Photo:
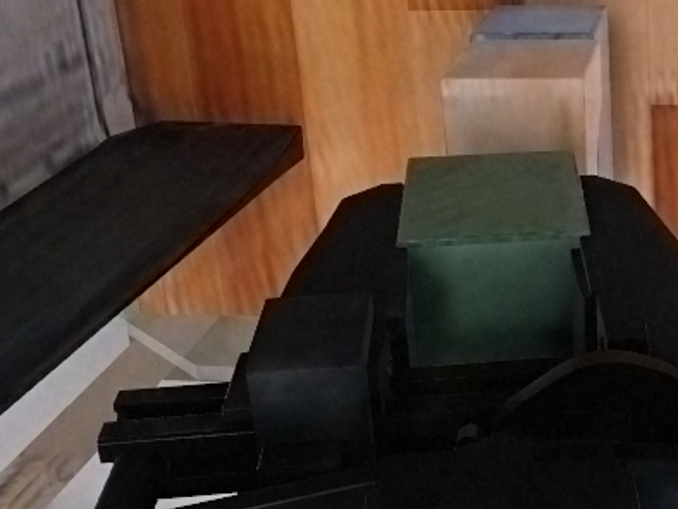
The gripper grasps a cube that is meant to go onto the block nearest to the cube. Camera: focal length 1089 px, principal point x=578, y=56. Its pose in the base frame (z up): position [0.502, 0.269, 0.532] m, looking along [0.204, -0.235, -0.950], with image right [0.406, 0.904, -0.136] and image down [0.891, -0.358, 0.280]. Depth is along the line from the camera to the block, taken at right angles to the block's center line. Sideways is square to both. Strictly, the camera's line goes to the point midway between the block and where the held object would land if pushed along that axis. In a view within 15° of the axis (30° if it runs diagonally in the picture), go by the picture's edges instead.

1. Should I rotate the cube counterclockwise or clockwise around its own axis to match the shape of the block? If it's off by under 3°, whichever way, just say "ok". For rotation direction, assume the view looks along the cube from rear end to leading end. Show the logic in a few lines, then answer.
Across its leading end, its midline runs from x=413, y=233 to x=575, y=225
Matched to the block, that would run from x=413, y=236 to x=575, y=222
So it's rolled about 2° clockwise
So: ok
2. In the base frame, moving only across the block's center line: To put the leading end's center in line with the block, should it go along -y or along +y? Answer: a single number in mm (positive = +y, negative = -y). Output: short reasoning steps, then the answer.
Move right ≈ -3.2 mm, along [0.77, 0.64, 0.00]
Move to the far side ≈ -0.7 mm, along [0.64, -0.77, 0.00]
y: -3.2 × 0.64 + -0.7 × -0.77 = -1.5 mm
So: -1.5
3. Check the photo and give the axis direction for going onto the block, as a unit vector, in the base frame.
[0.00, 0.00, -1.00]
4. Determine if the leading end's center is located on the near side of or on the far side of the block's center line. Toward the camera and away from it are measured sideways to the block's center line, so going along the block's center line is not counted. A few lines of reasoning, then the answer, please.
Leading end at x=494, y=229, block at x=514, y=152
Gap along the axis ≈ 31.4 mm
Pushed straight on, it lands at x=527, y=162
Its miss has a component of 3.0 px to the far side
Scale that way ≈ 4.54 px/mm
Offset = 3.0 / 4.54 = 0.7 mm
So: Far side
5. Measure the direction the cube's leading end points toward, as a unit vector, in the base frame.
[-0.16, -0.17, -0.97]
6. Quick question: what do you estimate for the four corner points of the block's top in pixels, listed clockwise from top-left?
x=437, y=78, x=583, y=77, x=590, y=225, x=449, y=223
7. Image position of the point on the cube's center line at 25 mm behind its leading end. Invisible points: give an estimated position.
x=497, y=310
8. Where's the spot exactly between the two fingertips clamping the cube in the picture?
x=495, y=242
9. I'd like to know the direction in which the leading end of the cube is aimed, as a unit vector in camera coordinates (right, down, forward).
[-0.09, -0.35, 0.93]
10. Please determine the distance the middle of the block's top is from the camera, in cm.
22.1 cm
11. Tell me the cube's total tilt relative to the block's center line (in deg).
14°
